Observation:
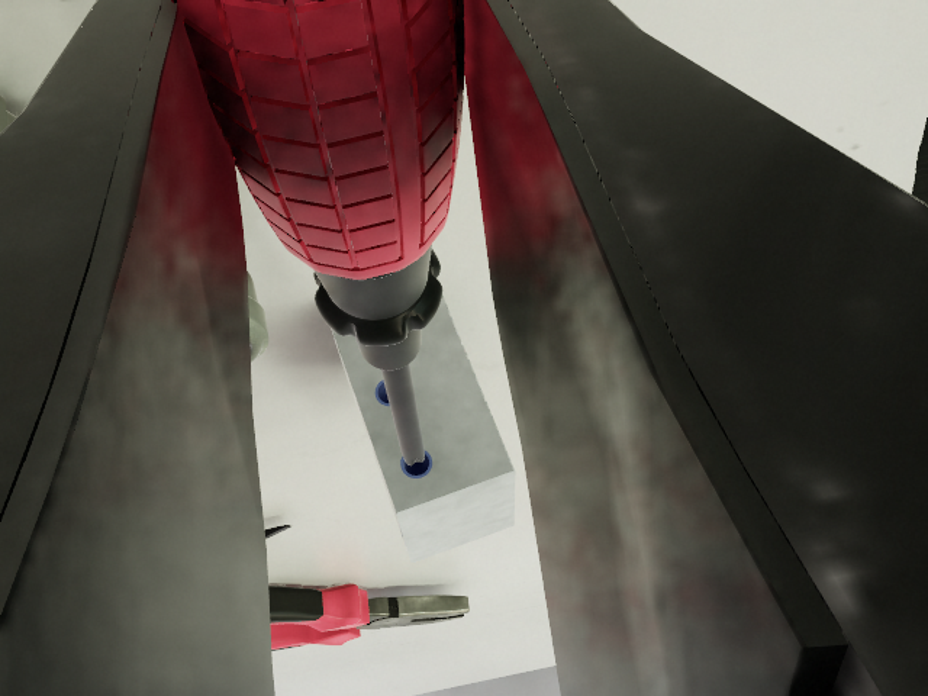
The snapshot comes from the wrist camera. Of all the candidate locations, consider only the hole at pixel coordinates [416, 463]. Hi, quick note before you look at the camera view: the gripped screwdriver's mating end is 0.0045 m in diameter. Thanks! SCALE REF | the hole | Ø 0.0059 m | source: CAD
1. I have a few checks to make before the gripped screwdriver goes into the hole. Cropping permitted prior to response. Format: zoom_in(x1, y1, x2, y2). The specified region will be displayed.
zoom_in(280, 350, 540, 610)
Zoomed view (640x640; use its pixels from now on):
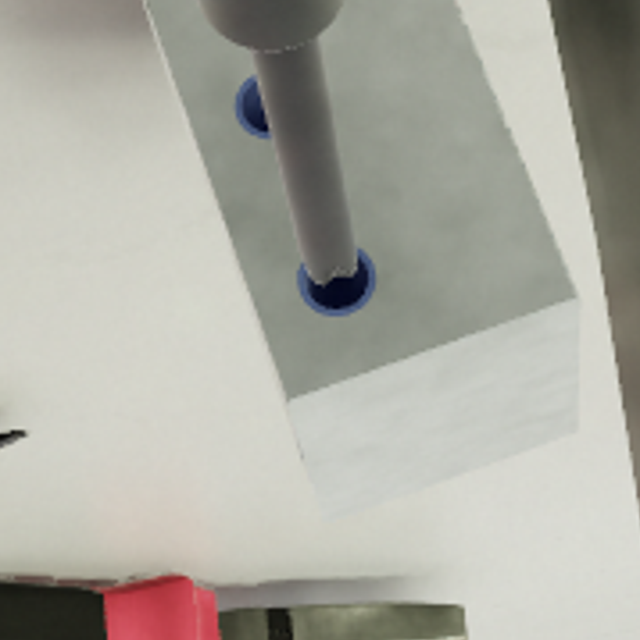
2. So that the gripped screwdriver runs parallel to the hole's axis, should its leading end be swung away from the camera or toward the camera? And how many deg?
Toward, 6°
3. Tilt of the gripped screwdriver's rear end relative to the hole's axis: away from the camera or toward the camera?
Toward
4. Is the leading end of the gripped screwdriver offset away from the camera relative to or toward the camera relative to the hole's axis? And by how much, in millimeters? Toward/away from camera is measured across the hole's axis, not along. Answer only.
Toward, 9.6 mm
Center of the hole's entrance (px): (336, 279)
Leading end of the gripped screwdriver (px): (332, 270)
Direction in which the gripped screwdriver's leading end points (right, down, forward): [0.01, 0.35, 0.94]
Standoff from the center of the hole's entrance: 27.7 mm
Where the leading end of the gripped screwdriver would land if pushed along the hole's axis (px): (355, 376)
